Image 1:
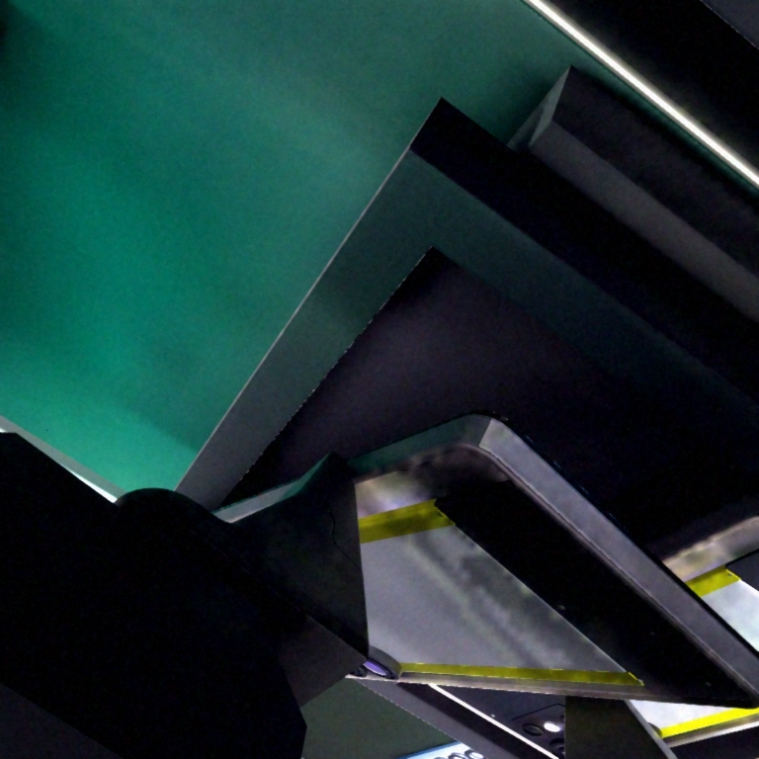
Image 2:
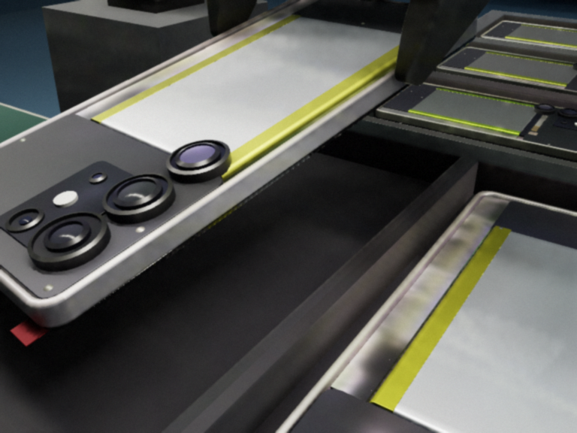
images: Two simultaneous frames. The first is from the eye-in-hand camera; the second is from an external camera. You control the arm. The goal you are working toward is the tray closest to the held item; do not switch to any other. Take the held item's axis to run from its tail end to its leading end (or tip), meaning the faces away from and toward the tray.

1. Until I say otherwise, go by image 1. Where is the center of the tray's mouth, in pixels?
(397, 529)

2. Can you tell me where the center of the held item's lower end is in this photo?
(378, 579)

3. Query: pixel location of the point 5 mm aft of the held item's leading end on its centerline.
(370, 596)

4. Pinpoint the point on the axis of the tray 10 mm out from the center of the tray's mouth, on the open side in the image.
(387, 557)

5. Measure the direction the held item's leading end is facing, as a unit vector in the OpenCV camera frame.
[0.44, -0.71, 0.55]

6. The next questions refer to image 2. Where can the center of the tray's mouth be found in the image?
(211, 216)

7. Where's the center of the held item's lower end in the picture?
(223, 118)

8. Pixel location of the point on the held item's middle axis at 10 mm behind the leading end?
(216, 88)

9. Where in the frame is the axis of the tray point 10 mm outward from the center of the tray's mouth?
(209, 187)

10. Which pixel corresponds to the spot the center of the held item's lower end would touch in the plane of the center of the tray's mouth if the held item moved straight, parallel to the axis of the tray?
(227, 195)

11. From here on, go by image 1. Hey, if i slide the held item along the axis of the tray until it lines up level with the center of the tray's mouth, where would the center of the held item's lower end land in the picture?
(407, 502)

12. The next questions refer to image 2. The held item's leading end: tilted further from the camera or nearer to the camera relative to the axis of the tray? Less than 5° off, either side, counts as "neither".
Further

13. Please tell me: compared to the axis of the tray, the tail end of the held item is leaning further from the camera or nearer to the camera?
Nearer

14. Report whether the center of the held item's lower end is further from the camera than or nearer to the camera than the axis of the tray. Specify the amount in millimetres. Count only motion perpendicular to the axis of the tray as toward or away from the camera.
Further, 13.6 mm

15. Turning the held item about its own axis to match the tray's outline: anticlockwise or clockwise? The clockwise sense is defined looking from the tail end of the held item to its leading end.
Anticlockwise

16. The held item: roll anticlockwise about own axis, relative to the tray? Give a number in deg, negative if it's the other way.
-10

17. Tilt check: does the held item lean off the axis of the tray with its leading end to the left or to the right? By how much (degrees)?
Right, 10°

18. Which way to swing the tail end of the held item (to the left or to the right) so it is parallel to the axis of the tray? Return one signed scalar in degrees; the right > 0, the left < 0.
10
